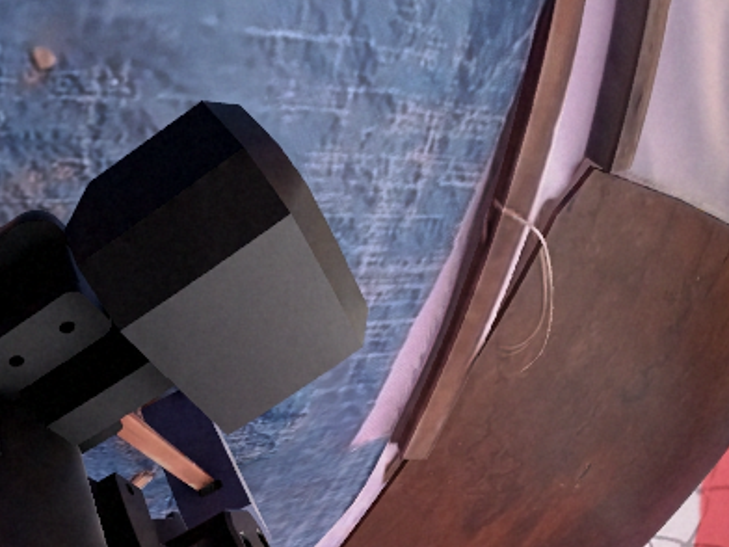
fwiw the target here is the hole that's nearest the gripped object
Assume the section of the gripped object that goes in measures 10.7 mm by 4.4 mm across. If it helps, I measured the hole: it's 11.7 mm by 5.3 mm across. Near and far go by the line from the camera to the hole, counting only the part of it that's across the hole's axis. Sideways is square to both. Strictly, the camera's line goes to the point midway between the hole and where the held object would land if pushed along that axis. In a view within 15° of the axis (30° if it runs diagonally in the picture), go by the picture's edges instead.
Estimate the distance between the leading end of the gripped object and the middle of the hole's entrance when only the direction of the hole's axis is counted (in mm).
2 mm

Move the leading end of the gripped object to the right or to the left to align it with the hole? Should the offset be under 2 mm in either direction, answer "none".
none

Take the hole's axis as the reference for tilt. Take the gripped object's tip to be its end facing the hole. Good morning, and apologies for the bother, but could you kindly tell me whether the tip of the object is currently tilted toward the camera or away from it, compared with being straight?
Away

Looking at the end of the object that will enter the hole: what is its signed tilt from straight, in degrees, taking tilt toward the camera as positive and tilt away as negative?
-2°

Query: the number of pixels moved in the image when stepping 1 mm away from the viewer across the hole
1.6

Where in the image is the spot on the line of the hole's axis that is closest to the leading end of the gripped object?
(209, 486)

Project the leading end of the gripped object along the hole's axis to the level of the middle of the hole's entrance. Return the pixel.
(207, 486)

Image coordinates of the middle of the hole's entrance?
(210, 488)

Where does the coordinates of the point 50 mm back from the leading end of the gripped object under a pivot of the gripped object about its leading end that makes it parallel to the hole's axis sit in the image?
(174, 437)

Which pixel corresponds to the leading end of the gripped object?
(205, 485)

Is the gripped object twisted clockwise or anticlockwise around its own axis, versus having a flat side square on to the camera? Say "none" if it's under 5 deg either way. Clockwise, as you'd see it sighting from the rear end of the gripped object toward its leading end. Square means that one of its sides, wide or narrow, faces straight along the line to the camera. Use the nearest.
Clockwise

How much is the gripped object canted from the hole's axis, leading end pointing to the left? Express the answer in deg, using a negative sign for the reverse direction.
-9

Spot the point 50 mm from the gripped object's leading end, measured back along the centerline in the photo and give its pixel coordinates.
(162, 450)
